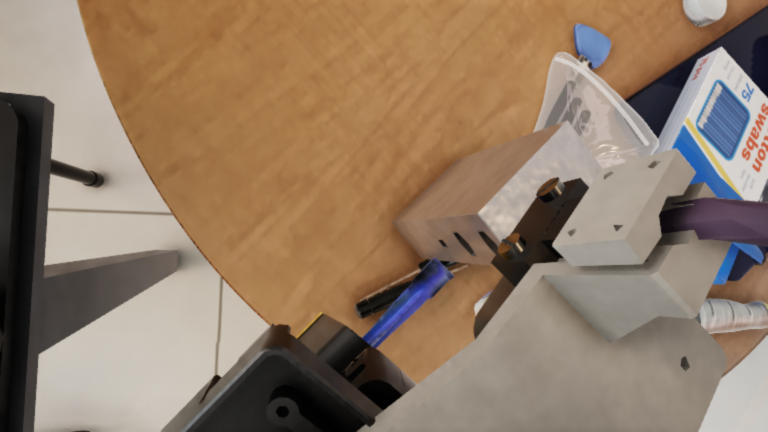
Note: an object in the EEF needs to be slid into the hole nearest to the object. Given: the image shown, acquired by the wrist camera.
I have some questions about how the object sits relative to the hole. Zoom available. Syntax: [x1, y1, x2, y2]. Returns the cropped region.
[380, 210, 520, 350]
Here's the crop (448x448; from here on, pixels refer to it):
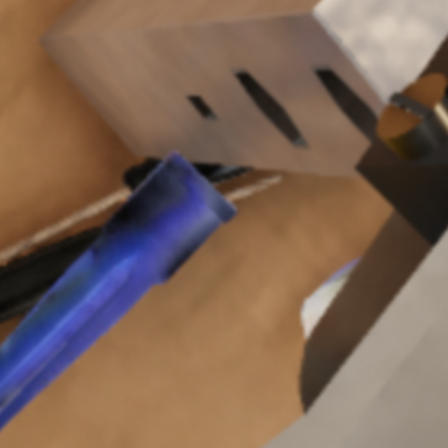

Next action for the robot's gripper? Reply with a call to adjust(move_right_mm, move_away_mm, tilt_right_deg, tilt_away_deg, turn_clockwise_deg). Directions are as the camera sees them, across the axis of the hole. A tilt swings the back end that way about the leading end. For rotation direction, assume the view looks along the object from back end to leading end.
adjust(-0.3, 2.0, 1, -17, 0)
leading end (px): (206, 180)
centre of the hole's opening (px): (271, 108)
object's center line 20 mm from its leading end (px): (98, 291)
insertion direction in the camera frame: [0.70, -0.66, 0.27]
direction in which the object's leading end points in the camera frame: [0.70, -0.72, -0.02]
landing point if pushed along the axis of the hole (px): (277, 106)
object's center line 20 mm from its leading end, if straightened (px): (100, 291)
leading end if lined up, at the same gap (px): (201, 181)
